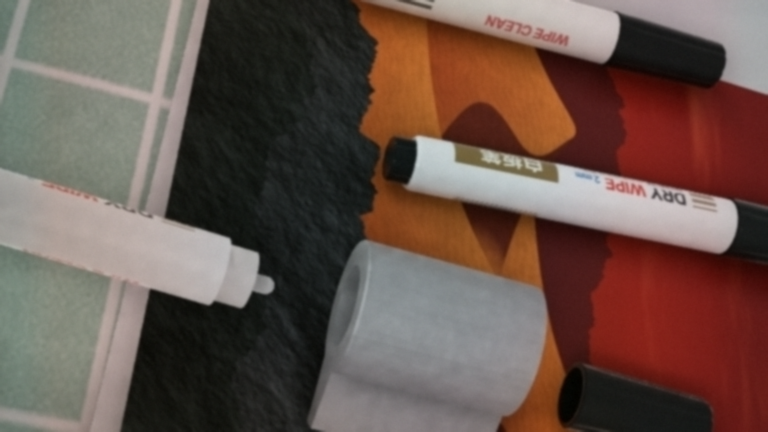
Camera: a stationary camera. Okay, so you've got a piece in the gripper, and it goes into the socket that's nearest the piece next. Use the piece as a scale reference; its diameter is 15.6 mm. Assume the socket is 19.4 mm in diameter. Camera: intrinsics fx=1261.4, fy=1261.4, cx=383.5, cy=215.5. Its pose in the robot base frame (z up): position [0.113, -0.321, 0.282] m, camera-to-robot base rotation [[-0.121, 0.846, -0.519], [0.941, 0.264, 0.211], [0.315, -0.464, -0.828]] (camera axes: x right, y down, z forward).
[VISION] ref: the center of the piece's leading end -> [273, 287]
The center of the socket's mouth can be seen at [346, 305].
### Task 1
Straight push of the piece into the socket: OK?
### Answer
No. Swing the piece's back end 6° further from the camera, pivoting on its leading end. Then guide it straight in.
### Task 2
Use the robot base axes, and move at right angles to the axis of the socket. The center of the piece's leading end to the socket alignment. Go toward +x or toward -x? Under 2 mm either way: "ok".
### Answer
ok
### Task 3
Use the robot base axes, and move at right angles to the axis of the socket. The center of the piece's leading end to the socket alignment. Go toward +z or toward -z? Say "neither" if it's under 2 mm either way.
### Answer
neither
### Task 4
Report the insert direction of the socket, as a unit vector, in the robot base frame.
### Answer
[0.00, 1.00, 0.00]
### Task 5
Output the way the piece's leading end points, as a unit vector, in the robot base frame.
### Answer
[-0.02, 0.99, -0.10]
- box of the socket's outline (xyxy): [333, 265, 359, 346]
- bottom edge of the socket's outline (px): [335, 346]
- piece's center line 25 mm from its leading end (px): [168, 256]
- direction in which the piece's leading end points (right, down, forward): [0.91, 0.30, 0.31]
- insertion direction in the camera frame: [0.94, 0.26, 0.21]
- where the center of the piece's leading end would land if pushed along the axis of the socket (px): [346, 306]
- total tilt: 6°
